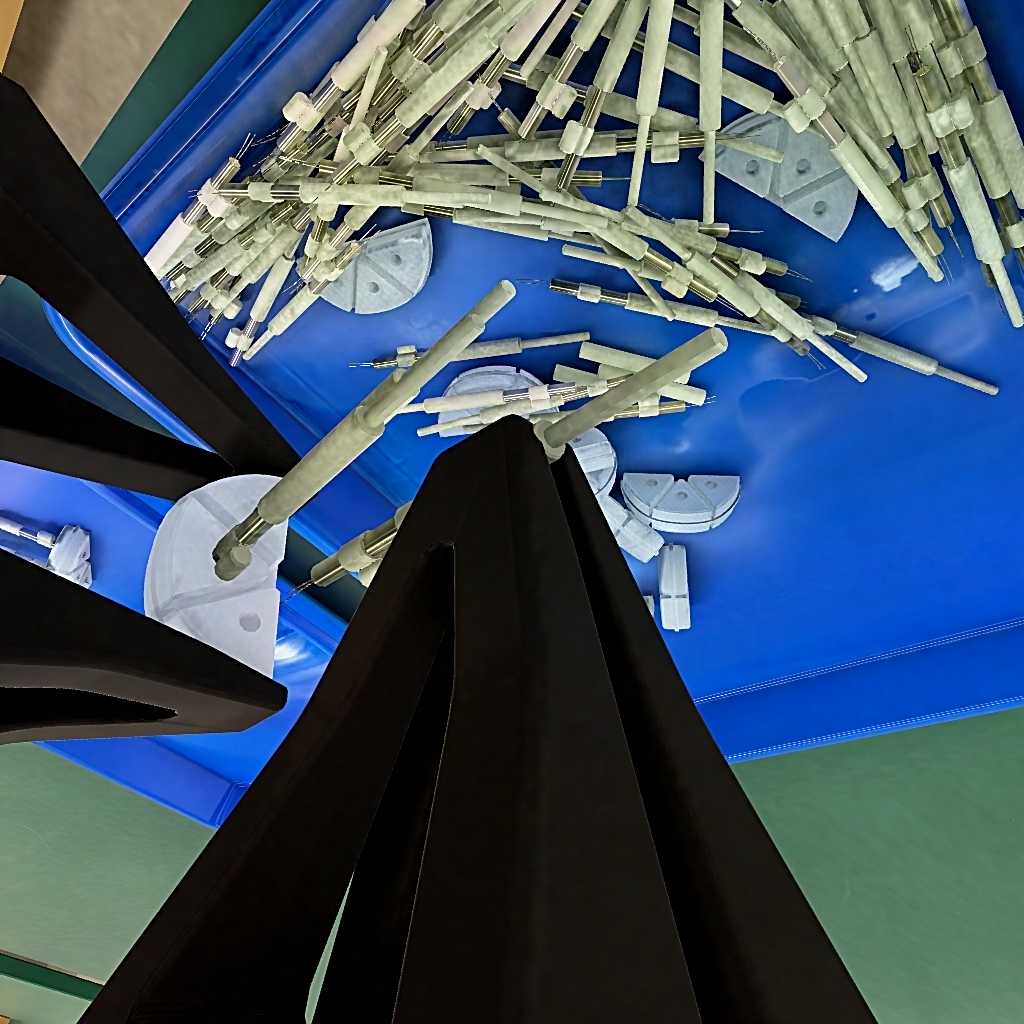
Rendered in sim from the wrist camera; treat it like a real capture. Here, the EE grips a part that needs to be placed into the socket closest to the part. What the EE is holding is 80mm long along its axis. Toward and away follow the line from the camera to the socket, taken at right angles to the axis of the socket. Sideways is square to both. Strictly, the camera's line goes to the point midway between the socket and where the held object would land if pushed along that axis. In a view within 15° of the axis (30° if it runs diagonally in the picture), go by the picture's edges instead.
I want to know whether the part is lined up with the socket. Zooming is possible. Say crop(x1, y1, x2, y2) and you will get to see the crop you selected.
crop(220, 470, 420, 670)
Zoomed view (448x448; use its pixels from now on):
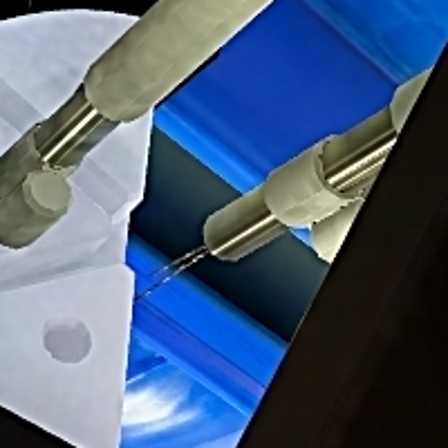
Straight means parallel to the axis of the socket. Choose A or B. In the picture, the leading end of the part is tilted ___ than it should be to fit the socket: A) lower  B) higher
B
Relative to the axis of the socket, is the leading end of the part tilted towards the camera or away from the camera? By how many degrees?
5 degrees away
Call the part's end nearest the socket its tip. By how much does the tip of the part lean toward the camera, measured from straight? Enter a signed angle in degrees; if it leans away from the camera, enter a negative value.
-5°
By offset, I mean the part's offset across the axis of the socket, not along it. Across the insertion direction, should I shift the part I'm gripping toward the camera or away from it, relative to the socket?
I should shift it toward the camera.
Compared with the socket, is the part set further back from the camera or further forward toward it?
Further back
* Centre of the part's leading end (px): (142,288)
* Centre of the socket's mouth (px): (64,340)
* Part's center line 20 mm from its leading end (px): (296,197)
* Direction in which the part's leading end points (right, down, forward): [-0.67, 0.36, 0.65]
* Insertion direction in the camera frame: [-0.67, 0.44, 0.59]
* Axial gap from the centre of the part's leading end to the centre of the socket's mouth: 7 mm
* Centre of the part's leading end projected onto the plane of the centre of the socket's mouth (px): (93,325)
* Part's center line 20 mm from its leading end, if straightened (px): (301,167)
